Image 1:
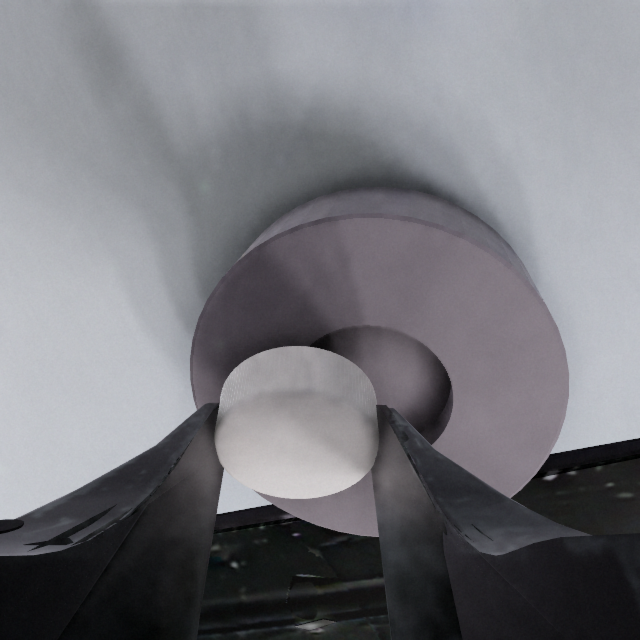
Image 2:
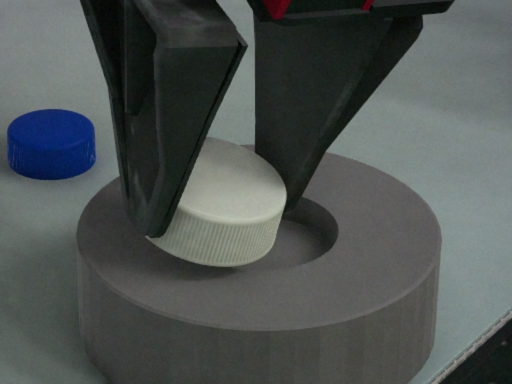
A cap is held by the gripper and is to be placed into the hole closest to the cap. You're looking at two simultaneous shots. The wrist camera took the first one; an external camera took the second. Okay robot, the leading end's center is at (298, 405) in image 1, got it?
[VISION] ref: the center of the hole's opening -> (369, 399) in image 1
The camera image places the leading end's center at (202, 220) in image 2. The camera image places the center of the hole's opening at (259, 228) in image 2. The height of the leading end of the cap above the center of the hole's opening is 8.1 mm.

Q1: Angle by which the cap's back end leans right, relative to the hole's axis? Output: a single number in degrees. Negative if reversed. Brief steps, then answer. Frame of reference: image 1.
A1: Leading end at (298, 405)
10 mm back along its center line: (297, 433)
If it were straight, that would be at (291, 427)
The difference has a component of 6.9 px right
At about 3.83 px/mm, that's 6.9 / 3.83 = 1.8 mm
Its back end leans asin(1.8 / 10) = 10° that way, so its leading end points left
Answer: 10
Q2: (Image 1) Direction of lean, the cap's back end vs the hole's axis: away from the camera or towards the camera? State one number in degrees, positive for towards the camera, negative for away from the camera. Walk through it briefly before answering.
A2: Leading end at (298, 405)
10 mm back along its center line: (297, 433)
If it were straight, that would be at (291, 427)
The difference has a component of 5.2 px away from the camera
At about 3.09 px/mm, that's 5.2 / 3.09 = 1.7 mm
Its back end leans asin(1.7 / 10) = 10° that way, so its leading end points towards the camera
Answer: -10
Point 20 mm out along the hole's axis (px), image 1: (363, 442)
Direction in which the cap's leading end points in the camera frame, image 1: [0.00, -0.60, 0.80]
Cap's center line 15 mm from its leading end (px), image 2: (215, 178)
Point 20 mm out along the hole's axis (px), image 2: (260, 169)
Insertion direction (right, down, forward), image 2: [-0.01, 0.87, 0.49]
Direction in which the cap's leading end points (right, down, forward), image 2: [-0.25, 0.80, 0.55]
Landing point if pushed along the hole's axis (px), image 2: (202, 244)
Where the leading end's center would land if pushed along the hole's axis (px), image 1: (303, 389)
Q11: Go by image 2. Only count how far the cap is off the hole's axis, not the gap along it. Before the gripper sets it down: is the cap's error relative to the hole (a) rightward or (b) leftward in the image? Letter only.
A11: b
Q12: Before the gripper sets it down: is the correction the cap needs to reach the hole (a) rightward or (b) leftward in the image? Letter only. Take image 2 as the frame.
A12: a
